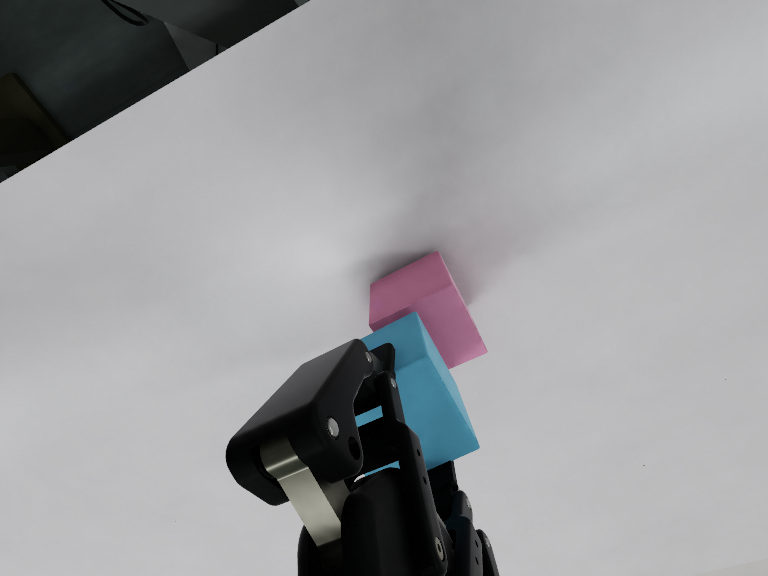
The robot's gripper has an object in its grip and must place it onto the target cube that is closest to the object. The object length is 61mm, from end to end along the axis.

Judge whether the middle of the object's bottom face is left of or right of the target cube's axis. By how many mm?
left, 25 mm

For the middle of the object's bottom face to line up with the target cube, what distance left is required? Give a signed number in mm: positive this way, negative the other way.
-25

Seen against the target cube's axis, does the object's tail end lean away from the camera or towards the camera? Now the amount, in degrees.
towards, 10.6°

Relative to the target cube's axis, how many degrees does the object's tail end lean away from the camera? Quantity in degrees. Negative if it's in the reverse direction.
-10.6

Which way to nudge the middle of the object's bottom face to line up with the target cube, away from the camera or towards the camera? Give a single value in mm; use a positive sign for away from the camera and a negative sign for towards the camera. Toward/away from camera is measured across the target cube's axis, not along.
-11

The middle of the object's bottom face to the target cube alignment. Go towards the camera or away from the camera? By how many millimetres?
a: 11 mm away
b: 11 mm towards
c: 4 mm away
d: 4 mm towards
b

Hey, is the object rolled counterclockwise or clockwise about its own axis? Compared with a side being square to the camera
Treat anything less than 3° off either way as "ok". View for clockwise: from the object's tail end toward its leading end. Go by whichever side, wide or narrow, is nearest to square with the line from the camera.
counterclockwise
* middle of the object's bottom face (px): (396, 368)
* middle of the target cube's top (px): (429, 339)
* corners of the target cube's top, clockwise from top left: (367, 325), (453, 283), (489, 353), (409, 387)
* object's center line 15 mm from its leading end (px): (397, 380)
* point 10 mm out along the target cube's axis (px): (432, 348)
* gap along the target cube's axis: 10 mm
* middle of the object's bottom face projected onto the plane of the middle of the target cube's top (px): (395, 358)
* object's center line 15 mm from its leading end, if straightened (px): (397, 383)
